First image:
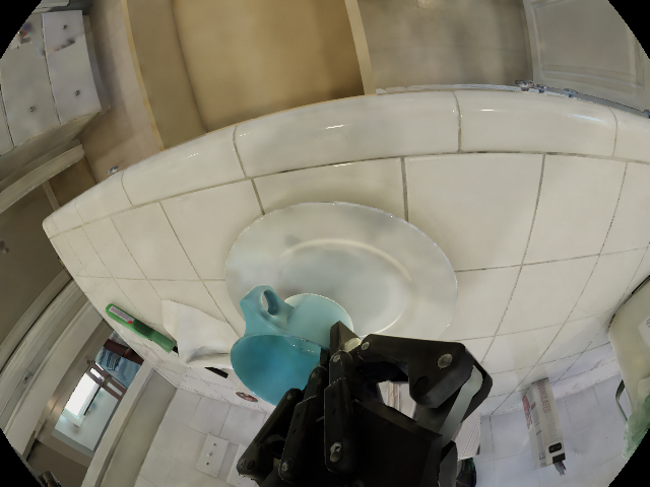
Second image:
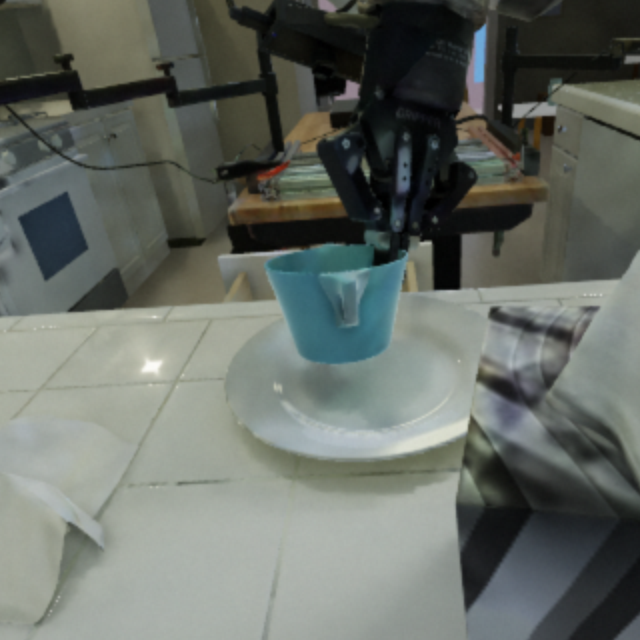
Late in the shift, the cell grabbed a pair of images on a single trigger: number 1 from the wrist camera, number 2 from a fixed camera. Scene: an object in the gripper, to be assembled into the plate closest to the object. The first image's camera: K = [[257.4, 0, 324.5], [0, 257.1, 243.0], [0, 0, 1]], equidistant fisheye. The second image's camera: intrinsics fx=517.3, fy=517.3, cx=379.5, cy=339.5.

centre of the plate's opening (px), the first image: (335, 311)
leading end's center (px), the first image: (314, 323)
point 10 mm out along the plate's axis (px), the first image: (333, 320)
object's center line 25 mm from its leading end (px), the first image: (307, 343)
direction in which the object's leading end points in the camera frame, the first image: [0.21, -0.40, 0.89]
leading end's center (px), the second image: (344, 347)
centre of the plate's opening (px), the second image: (369, 356)
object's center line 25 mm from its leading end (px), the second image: (341, 314)
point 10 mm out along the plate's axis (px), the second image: (368, 345)
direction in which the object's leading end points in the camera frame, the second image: [0.07, 0.94, 0.34]
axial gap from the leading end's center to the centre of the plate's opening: 11.4 mm
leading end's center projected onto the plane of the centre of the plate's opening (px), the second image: (345, 360)
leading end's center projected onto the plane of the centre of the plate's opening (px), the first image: (317, 313)

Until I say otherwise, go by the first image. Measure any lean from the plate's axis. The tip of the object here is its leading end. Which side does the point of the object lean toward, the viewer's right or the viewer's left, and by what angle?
The viewer's right, 4°

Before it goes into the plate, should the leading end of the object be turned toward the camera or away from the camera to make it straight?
toward

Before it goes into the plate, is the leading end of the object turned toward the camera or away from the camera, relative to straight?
away

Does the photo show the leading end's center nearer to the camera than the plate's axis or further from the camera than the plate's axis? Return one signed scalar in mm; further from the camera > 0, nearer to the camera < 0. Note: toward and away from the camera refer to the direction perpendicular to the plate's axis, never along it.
9.0

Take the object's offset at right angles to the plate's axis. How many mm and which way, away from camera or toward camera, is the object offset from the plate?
9.0 mm away from the camera.

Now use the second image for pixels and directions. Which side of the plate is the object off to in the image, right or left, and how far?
Left, 17.5 mm

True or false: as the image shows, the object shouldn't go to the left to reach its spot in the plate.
True
